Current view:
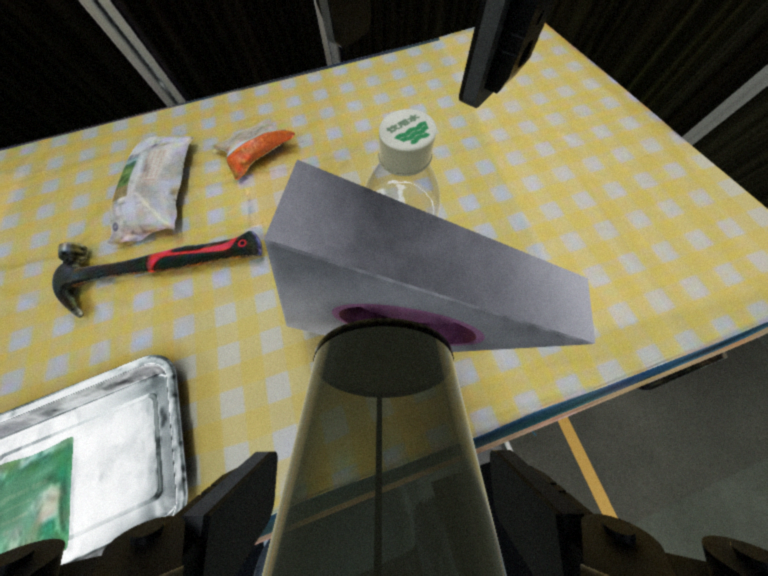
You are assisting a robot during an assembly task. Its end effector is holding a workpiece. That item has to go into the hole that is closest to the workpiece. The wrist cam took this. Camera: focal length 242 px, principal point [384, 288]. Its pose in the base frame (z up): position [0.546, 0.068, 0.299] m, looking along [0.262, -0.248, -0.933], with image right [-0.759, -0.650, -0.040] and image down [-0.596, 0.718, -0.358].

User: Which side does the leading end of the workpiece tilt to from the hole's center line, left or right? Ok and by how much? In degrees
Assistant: 10° left

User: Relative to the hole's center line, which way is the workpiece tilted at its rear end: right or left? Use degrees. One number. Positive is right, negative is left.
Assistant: 10

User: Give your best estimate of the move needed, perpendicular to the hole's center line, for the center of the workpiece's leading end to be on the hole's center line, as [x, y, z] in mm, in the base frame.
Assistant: [-8.3, -4.8, 1.2]

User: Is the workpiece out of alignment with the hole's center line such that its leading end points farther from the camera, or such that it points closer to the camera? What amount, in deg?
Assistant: 27° farther

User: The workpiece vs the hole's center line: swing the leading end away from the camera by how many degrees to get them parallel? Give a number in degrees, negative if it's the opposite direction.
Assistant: -27

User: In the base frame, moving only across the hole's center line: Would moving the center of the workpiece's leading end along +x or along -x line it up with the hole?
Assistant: -x

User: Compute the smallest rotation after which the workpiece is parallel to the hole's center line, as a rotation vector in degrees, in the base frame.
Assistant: [-23, -13, -11]

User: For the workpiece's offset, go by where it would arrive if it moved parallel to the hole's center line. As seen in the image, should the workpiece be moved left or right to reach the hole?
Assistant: Right

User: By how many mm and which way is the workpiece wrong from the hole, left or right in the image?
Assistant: 9.6 mm left

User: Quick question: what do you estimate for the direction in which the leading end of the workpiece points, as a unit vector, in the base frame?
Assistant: [0.60, -0.67, -0.44]

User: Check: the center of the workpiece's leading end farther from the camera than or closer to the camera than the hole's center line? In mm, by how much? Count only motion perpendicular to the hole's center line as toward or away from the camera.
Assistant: Can't tell exactly from this view: probably between 2.0 mm closer and 12.0 mm farther. I'd look again from closer, or from another side.
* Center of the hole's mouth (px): [404, 328]
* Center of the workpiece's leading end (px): [383, 361]
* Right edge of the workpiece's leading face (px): [450, 363]
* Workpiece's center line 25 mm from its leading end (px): [383, 403]
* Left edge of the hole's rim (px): [340, 317]
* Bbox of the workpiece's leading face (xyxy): [314, 317, 452, 391]
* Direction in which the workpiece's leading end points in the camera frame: [0.00, -0.68, 0.73]
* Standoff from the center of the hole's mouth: 21.6 mm
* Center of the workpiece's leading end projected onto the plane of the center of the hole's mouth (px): [389, 326]
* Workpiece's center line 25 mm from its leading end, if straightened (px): [375, 406]
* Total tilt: 28°
